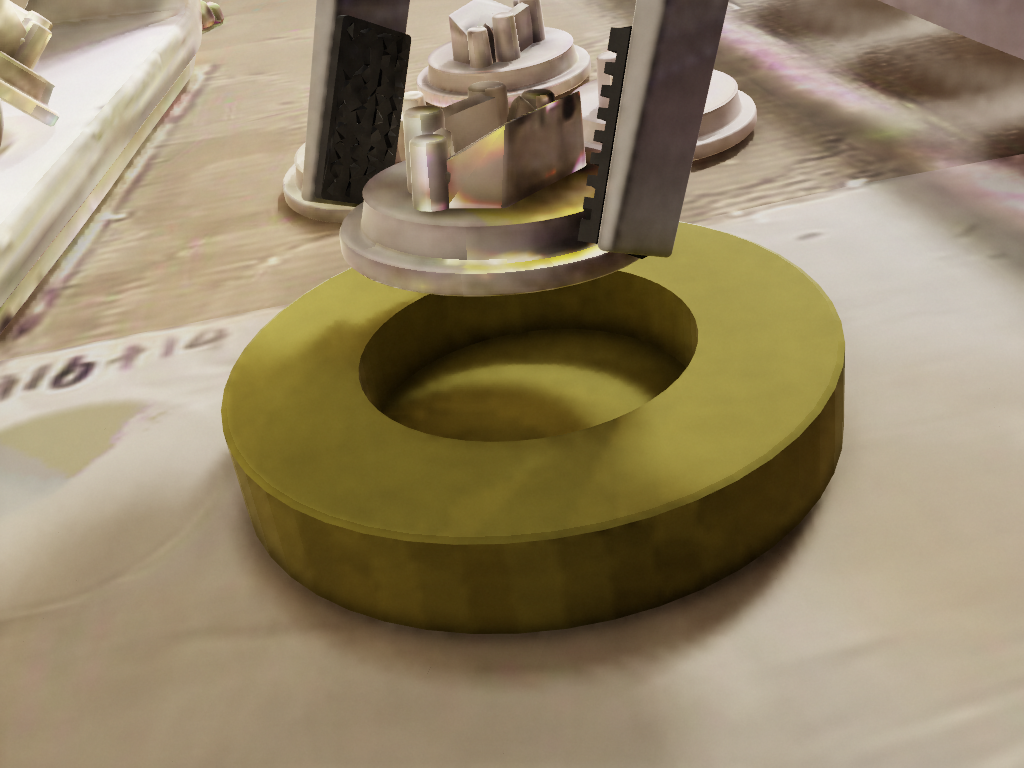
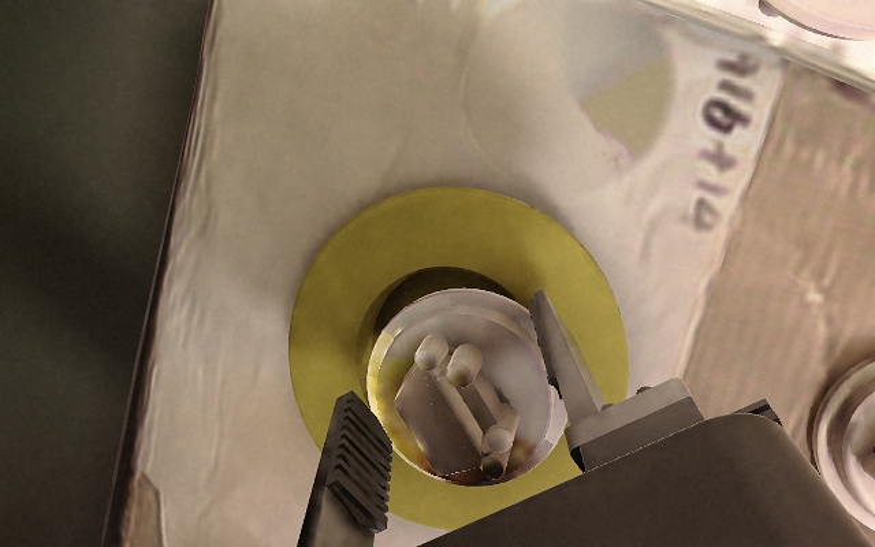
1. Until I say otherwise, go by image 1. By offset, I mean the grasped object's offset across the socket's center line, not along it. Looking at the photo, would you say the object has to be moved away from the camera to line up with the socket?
No

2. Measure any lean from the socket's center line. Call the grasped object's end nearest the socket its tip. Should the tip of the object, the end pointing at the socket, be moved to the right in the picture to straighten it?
Yes

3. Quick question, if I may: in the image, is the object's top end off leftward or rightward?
It is off 4° rightward.

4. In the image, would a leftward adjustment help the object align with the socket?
No

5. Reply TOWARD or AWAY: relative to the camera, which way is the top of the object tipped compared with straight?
AWAY

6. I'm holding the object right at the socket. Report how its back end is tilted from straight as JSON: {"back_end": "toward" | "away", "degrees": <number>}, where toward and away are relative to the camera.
{"back_end": "away", "degrees": 5}
